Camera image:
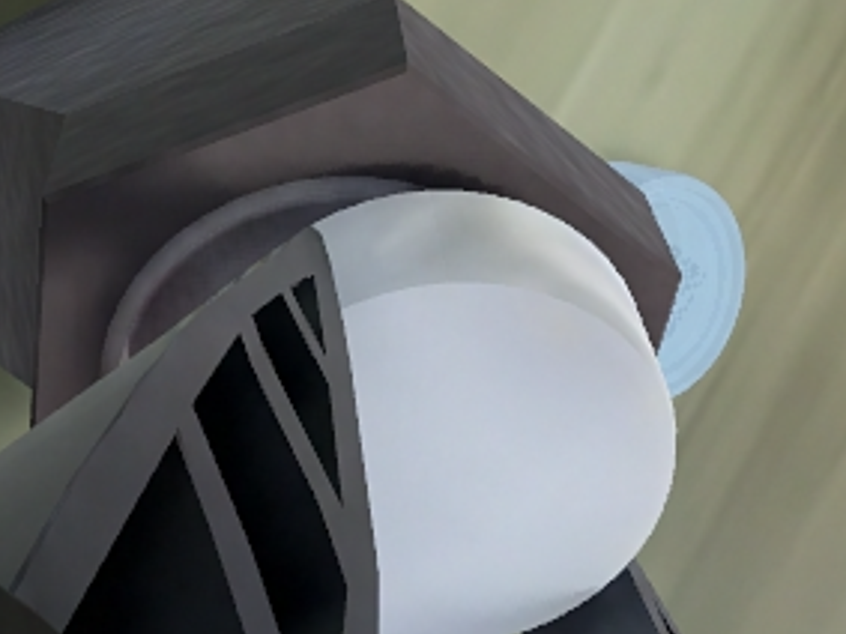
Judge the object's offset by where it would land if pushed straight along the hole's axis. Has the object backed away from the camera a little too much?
No
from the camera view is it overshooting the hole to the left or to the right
to the right
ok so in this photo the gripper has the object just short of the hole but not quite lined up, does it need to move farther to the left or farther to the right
farther to the left
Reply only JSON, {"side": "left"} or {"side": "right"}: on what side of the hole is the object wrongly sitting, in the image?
{"side": "right"}
